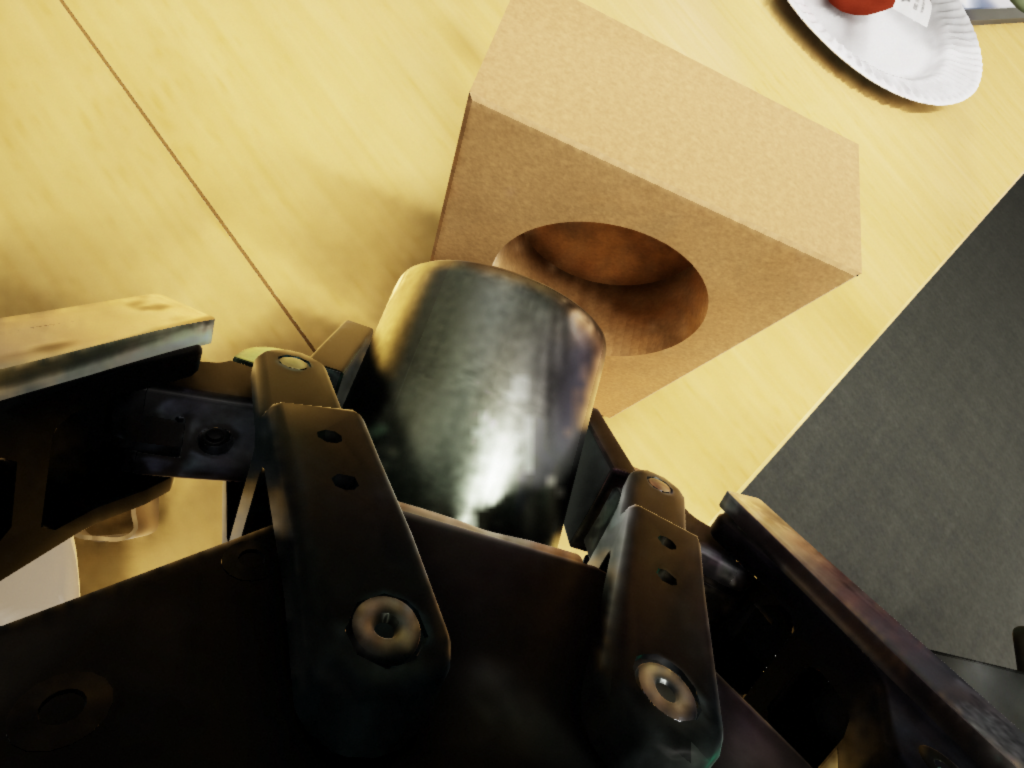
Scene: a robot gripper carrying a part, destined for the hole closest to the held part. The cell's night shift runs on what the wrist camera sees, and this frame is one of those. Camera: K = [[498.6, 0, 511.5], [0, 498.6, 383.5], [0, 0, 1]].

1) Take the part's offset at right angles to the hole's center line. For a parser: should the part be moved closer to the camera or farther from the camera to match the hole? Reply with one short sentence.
It should be moved farther from the camera.

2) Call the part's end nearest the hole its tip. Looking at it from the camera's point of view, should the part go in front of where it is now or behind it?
behind

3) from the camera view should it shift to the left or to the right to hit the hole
to the right

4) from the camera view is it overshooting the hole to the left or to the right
to the left

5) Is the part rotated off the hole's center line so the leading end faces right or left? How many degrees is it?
Right, 2.2°

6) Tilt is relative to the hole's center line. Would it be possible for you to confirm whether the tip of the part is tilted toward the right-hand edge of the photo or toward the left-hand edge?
It is tilted toward the right-hand edge.

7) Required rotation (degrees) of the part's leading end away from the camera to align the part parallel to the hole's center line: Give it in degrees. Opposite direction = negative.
+9.0

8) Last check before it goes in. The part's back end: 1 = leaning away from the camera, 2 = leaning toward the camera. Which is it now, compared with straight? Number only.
1

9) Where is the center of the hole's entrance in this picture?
(593, 300)

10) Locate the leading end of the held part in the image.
(503, 315)

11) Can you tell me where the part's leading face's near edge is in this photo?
(505, 264)

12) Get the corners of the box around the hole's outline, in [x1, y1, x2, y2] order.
[490, 222, 708, 356]

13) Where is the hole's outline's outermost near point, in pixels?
(624, 227)

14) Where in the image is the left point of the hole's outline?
(488, 272)

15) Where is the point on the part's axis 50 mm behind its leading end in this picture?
(440, 500)

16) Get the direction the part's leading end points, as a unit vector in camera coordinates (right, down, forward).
[0.30, -0.92, 0.24]

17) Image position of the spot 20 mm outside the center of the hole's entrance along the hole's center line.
(578, 363)

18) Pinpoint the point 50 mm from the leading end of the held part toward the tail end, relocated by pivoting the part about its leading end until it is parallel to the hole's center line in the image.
(445, 499)

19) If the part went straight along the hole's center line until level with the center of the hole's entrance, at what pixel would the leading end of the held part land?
(516, 275)
